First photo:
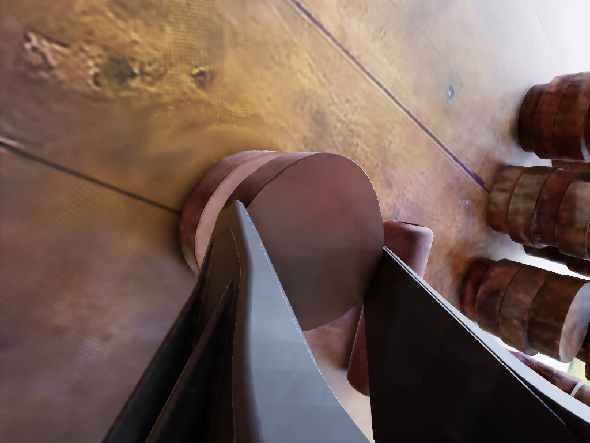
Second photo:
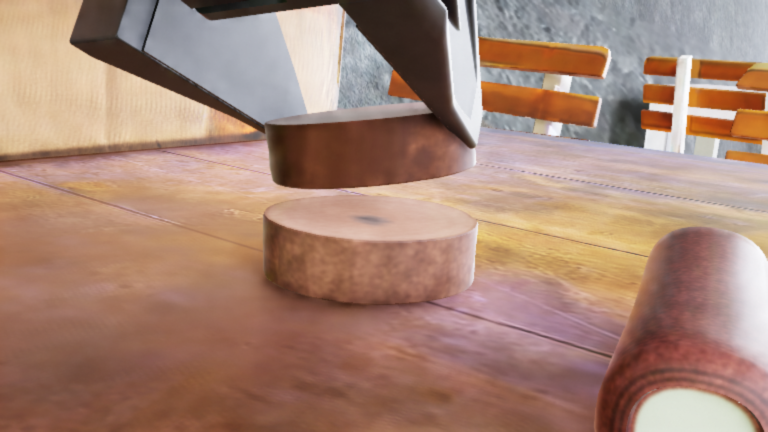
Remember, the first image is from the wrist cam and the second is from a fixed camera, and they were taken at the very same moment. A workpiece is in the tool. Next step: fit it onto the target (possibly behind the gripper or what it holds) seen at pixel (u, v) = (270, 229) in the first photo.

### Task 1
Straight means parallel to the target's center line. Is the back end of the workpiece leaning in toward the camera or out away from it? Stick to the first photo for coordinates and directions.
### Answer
toward

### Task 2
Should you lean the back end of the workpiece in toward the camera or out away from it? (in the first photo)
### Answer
away

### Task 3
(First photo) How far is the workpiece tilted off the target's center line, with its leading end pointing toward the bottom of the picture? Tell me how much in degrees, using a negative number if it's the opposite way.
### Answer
-4

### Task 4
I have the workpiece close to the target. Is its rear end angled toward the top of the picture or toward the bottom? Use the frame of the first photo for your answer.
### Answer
Bottom
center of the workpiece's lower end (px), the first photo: (291,235)
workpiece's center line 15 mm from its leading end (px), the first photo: (309,245)
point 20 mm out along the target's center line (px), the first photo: (298,240)
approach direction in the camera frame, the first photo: [-0.58, -0.20, 0.79]
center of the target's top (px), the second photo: (371,214)
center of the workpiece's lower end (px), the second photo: (375,170)
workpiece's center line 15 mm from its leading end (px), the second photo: (371,123)
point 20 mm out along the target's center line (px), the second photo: (375,153)
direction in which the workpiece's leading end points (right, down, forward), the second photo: [0.09, 0.98, 0.20]
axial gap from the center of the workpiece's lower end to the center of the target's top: 15 mm
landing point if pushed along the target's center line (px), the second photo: (373,214)
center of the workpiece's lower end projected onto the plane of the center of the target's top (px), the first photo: (271,227)
